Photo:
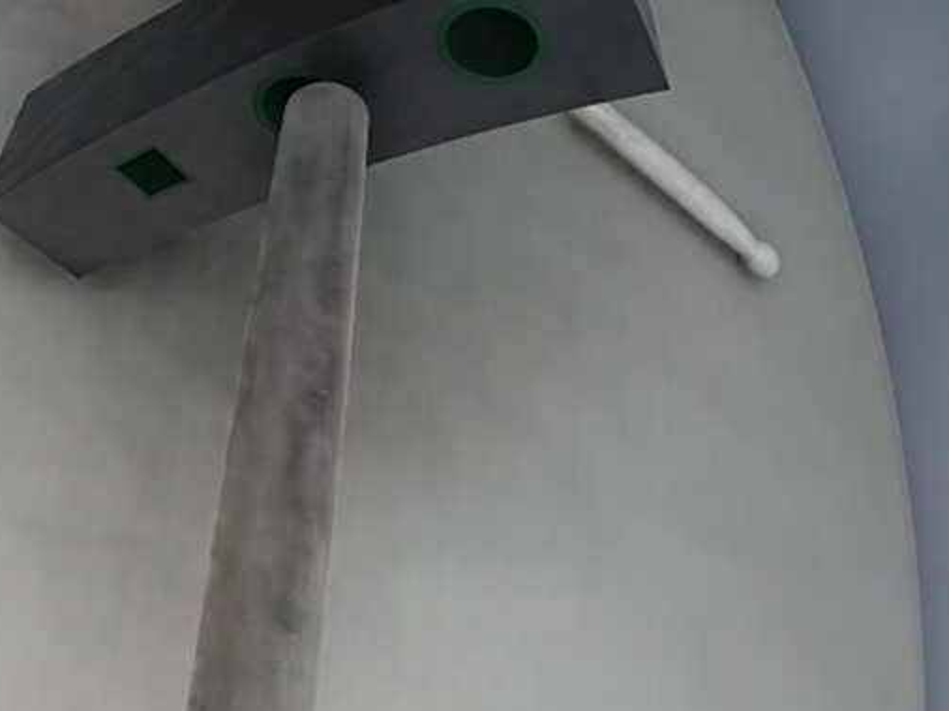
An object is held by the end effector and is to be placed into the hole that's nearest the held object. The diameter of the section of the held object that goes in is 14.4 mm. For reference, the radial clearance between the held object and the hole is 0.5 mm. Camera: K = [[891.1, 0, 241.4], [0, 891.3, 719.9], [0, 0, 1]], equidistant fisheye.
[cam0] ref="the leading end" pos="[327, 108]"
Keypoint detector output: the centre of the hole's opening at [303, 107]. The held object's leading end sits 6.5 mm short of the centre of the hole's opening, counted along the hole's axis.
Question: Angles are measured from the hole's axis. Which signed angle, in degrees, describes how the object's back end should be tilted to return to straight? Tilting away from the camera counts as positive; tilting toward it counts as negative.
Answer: +5°

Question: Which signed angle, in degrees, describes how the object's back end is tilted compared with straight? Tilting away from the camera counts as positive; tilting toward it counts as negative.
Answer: -5°

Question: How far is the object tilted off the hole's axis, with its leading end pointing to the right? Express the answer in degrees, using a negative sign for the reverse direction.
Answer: -1

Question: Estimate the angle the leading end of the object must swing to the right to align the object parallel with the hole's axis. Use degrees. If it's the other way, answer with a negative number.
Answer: 1

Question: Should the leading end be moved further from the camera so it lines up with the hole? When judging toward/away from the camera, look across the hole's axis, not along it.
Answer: Yes

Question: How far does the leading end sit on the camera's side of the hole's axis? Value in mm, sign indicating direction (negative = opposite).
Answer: 6.2
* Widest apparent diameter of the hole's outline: 85 px
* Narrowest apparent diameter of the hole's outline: 59 px
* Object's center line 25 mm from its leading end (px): [316, 195]
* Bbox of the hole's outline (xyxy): [261, 76, 346, 136]
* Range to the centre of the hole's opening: 17.5 cm
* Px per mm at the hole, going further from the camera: 3.9
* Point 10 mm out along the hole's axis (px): [297, 141]
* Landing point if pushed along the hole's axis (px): [331, 86]
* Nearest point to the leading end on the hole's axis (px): [299, 128]
